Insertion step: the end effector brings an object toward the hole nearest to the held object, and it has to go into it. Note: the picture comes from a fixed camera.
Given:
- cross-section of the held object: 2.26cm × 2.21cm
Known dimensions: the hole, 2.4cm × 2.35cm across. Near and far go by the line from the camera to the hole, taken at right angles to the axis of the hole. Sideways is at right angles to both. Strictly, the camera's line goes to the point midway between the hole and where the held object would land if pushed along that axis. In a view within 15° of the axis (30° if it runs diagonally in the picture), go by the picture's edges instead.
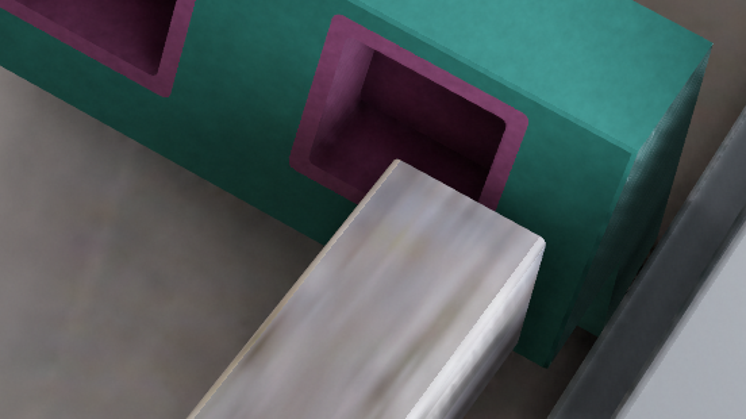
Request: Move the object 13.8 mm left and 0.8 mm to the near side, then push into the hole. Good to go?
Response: Not yet. Tilt the object's rear end 7° to the near side, pivoting on its leading end. Twist it 3° clockwise, as seen from its rear end. Then make that move, and slide it straight in.

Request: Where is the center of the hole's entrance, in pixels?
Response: [405, 142]

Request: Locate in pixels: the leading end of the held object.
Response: [456, 253]

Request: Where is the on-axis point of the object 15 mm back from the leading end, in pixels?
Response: [397, 330]

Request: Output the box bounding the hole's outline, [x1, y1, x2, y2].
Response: [307, 34, 508, 246]

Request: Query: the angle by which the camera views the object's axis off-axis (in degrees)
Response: 54

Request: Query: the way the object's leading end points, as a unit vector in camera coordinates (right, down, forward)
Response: [0.49, -0.60, 0.63]

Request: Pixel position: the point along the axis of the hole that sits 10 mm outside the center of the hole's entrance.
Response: [370, 186]

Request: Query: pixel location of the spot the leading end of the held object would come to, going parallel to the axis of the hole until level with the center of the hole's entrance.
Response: [487, 210]
